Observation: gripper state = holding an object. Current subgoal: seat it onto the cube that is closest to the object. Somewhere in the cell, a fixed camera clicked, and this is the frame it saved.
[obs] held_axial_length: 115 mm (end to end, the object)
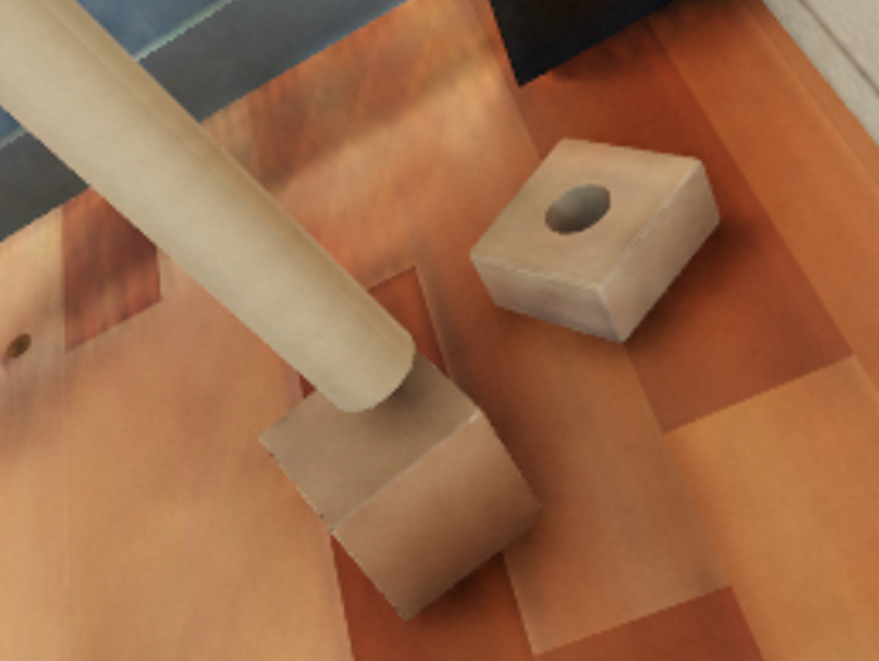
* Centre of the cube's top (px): (362, 423)
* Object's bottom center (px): (373, 371)
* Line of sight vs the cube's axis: 46°
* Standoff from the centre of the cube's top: 7.9 mm
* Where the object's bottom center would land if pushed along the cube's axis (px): (394, 401)

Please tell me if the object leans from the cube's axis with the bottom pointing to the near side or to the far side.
Near side

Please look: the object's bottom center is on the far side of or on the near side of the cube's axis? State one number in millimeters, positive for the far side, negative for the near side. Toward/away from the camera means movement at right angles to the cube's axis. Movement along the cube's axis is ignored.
+0.1

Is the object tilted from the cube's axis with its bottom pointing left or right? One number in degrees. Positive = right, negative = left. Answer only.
+9
